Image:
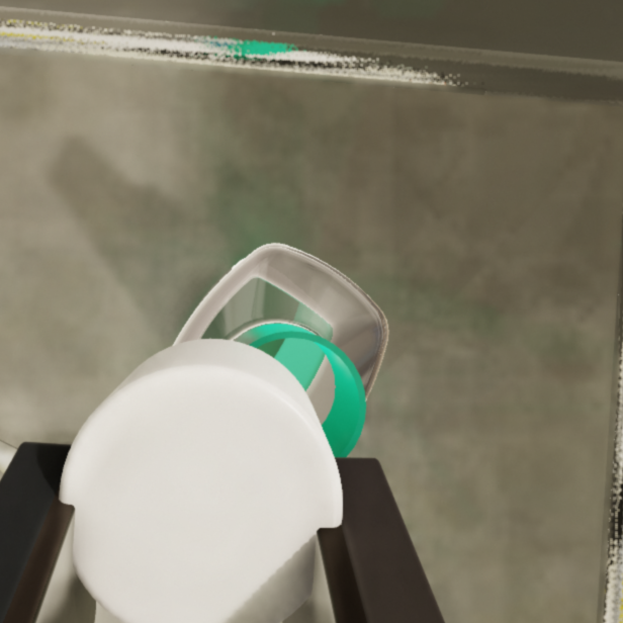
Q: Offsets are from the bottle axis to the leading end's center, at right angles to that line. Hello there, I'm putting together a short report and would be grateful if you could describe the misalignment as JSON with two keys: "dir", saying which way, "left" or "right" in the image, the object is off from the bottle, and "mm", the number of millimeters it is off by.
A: {"dir": "left", "mm": 11.0}
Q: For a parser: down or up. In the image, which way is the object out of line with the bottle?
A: down
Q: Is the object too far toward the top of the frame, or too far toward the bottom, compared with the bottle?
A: Too far toward the bottom
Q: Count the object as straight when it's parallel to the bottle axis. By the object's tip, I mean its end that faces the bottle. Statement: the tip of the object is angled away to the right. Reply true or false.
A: true
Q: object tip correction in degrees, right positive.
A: -4
